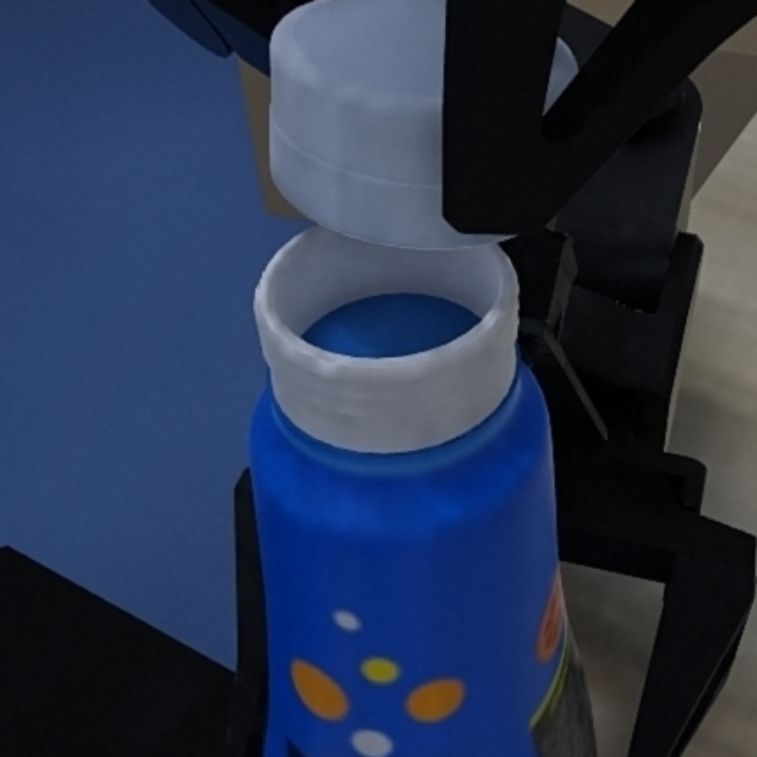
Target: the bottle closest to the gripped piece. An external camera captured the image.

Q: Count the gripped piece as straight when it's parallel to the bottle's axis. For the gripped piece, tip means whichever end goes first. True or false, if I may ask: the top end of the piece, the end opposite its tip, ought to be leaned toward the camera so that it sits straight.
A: True

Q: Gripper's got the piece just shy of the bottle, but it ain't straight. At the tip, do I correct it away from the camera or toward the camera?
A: Away

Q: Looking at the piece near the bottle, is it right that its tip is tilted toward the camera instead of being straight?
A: Yes

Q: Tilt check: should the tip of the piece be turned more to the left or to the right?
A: right

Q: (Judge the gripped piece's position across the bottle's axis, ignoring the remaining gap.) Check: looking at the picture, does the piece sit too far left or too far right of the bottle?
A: Too far right

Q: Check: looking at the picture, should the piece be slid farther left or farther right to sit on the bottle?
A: Farther left

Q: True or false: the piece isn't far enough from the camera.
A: False

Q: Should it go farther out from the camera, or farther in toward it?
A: Farther in toward the camera, 16 mm.

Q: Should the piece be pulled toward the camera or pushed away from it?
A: pulled
